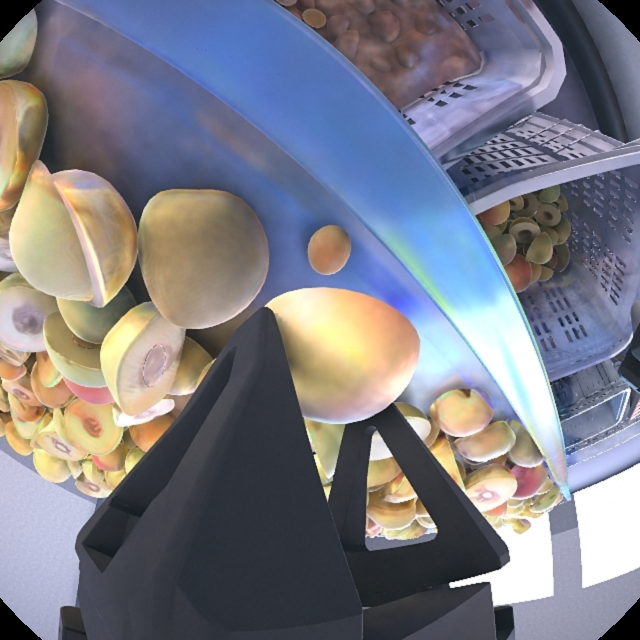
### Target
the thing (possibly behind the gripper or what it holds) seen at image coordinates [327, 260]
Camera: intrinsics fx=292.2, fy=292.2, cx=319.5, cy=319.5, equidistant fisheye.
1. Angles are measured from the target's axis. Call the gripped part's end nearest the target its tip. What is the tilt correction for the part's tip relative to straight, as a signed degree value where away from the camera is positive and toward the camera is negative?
+6°

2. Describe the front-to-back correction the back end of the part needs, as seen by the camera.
Leaning toward the camera

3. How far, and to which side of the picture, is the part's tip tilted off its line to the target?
5° to the right

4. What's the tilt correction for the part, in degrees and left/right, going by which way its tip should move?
5° left

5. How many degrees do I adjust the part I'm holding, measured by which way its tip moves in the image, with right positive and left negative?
-5°

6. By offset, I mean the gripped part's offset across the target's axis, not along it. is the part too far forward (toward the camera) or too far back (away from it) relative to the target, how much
too far back, 10.4 mm

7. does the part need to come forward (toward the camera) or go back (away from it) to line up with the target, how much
forward, 10.4 mm

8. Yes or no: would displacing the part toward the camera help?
Yes

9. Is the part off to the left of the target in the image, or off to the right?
It's off to the right.

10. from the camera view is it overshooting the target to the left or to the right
to the right

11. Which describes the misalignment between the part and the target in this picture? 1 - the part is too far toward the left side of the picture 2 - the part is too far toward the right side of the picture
2
